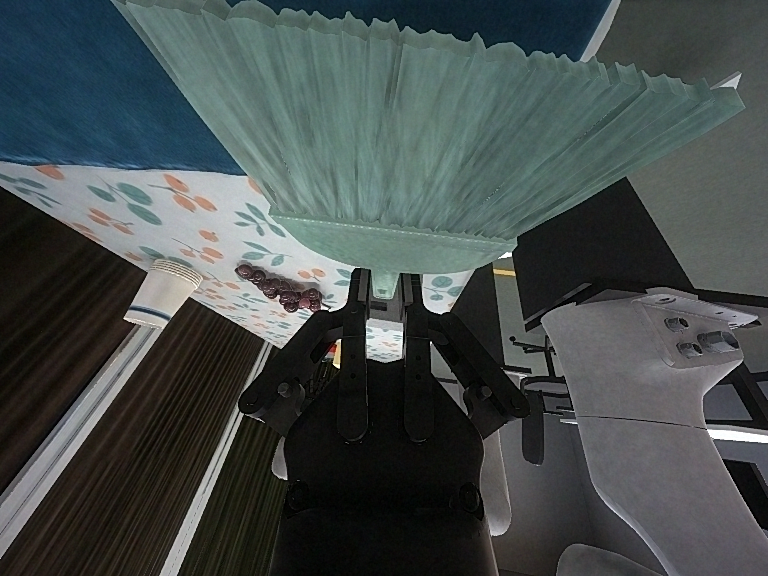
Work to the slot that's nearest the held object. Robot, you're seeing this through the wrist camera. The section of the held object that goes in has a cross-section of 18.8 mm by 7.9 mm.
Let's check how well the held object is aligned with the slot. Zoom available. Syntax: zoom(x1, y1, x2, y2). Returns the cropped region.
zoom(310, 220, 420, 330)
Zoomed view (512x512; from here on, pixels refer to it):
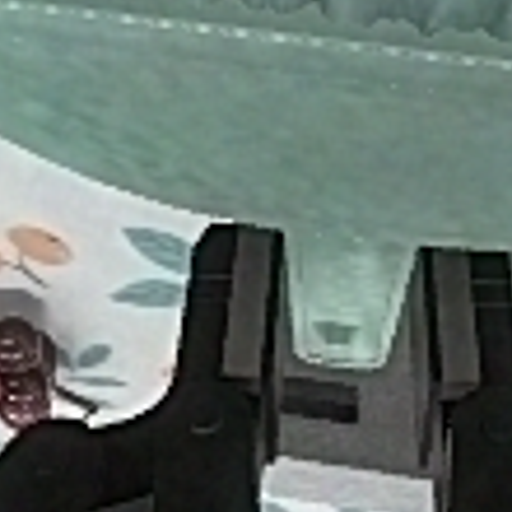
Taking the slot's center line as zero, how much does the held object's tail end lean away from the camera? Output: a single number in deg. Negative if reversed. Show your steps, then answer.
If it were straight, the held object would be seen about 27° from end-on
It's seen about 15° from end-on
Its tail end leans 27 - 15 = 12° nearer to the camera, so its leading end points further from the camera
Answer: -12
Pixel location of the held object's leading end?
[341, 349]
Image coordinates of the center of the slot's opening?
[315, 399]
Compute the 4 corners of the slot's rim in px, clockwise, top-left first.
[275, 373], [362, 386], [357, 425], [268, 411]
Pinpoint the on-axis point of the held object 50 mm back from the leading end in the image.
[355, 270]
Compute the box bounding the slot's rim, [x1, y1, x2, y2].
[268, 373, 362, 425]
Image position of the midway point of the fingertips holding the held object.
[350, 263]
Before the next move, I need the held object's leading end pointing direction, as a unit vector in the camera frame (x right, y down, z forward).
[-0.05, 0.29, 0.95]
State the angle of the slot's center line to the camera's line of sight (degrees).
24 degrees
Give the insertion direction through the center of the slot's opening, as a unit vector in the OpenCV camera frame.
[-0.07, 0.47, 0.88]
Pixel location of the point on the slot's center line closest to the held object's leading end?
[322, 346]
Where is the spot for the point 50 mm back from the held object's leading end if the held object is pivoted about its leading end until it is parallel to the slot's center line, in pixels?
[361, 218]
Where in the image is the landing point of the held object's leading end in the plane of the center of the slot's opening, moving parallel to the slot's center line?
[333, 401]
